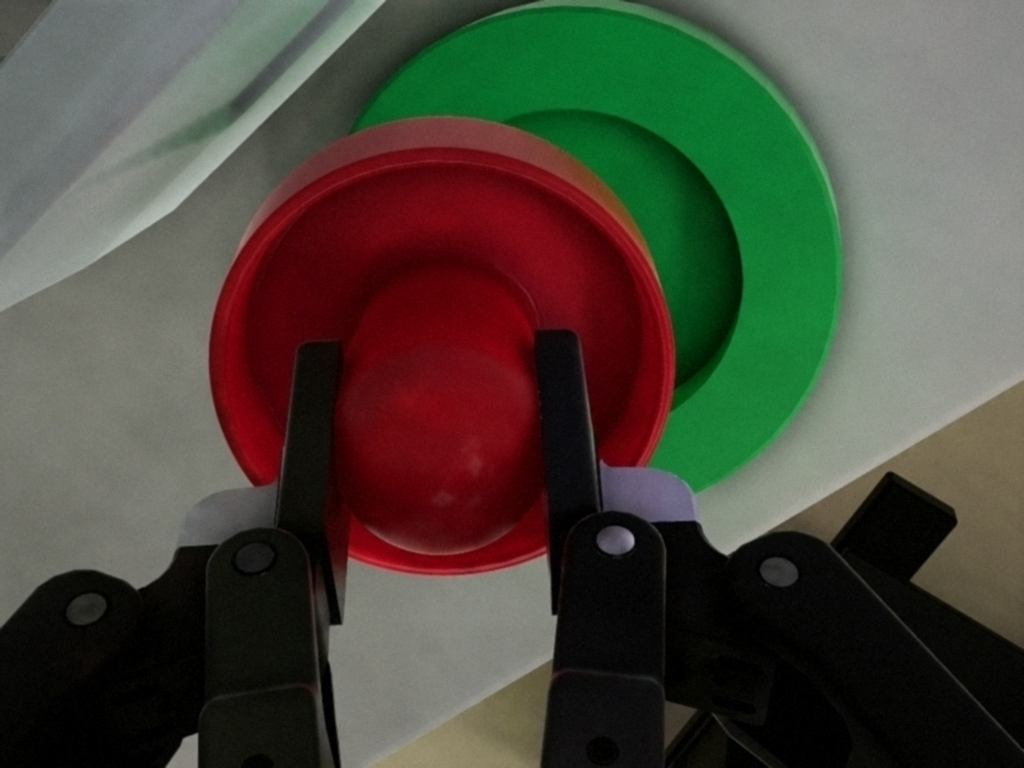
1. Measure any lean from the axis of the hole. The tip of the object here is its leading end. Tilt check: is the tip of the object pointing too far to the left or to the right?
left

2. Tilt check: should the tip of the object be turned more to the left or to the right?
right

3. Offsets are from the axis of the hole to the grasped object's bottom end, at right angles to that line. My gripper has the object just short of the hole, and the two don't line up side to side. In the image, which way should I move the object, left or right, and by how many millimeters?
Right, 9.3 mm

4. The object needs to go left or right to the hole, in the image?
Right

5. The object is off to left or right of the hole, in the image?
Left

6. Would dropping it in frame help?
Yes

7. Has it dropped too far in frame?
No

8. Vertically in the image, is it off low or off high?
High
